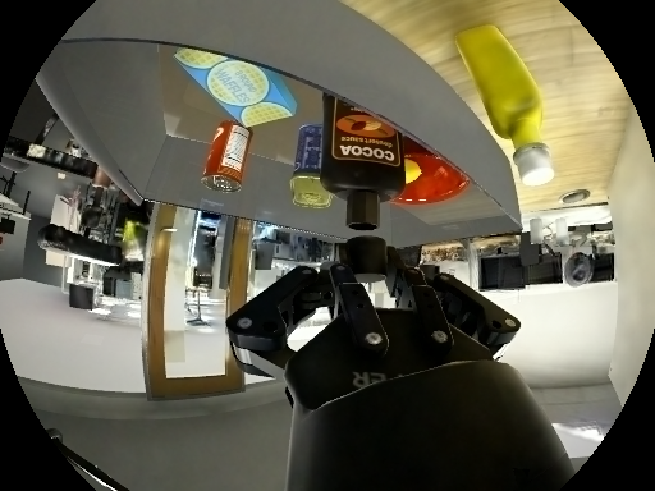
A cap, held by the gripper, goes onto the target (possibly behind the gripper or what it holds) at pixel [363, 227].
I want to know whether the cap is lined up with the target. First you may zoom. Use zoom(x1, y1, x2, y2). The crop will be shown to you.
zoom(320, 170, 450, 300)
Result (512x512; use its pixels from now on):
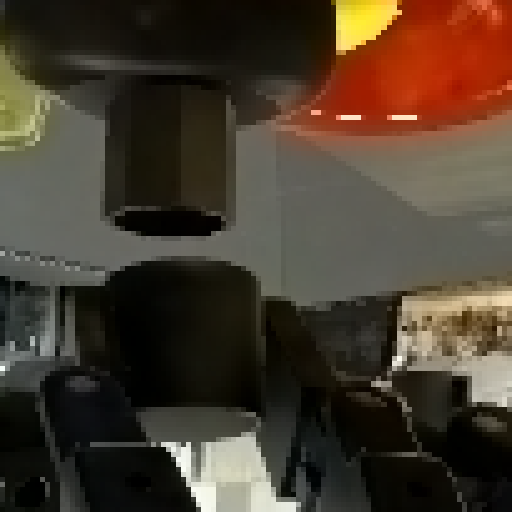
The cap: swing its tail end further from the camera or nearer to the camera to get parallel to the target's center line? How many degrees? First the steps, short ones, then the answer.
If it were straight, the cap would be seen about 79° from end-on
It's seen about 68° from end-on
Its tail end leans 79 - 68 = 11° nearer to the camera, so its leading end points further from the camera
Answer: 11° further
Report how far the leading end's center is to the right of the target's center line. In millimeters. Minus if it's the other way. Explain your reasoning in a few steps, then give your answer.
Leading end at (181, 289), target at (169, 224)
Gap along the axis ≈ 11.8 mm
Pushed straight on, it lands at (183, 227)
Its miss has a component of 13.6 px to the right
Scale that way ≈ 5.28 px/mm
Offset = 13.6 / 5.28 = 2.6 mm
Answer: +2.6
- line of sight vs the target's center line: 75°
